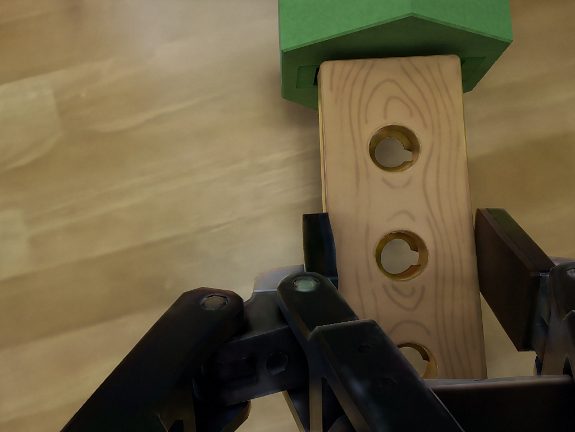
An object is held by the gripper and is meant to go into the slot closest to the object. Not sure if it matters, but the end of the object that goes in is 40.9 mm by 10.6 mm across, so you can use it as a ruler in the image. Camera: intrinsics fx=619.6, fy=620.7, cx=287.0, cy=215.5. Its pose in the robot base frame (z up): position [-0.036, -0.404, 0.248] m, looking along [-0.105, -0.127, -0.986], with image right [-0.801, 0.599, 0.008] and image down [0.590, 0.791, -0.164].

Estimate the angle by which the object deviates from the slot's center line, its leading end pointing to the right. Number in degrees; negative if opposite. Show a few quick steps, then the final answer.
Leading end at (386, 59)
50 mm back along its center line: (397, 226)
If it were straight, that would be at (399, 226)
The difference has a component of 1.8 px to the left
At about 3.58 px/mm, that's 1.8 / 3.58 = 0.5 mm
Its back end leans asin(0.5 / 50) = 1° that way, so its leading end points to the right
=> 1
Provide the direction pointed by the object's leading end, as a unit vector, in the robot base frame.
[-0.57, -0.82, 0.00]
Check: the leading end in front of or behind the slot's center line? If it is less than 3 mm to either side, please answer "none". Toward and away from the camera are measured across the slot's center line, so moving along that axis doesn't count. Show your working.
Leading end at (386, 59), slot at (386, 73)
Gap along the axis ≈ 2.1 mm
Pushed straight in, it lands at (385, 53)
Its miss has a component of 20.1 px toward the viewer
Scale that way ≈ 1.27 px/mm
Offset = 20.1 / 1.27 = 15.8 mm
=> In front
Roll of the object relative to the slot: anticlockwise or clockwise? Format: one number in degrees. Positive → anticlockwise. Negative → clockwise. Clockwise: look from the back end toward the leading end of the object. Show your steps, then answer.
Across its leading end, its midline runs from (318, 62) to (453, 57)
Matched to the slot, that would run from (318, 61) to (453, 57)
So it's rolled about 1° anticlockwise
=> 1
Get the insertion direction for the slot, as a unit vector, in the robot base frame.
[-0.56, -0.83, 0.00]
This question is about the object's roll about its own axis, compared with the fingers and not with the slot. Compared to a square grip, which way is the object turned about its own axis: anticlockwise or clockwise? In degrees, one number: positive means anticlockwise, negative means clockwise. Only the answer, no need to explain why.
0
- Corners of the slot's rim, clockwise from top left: (316, 66), (466, 60), (451, 80), (313, 85)
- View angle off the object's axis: 67°
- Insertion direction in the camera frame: [-0.05, -0.99, 0.16]
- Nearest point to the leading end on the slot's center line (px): (387, 79)
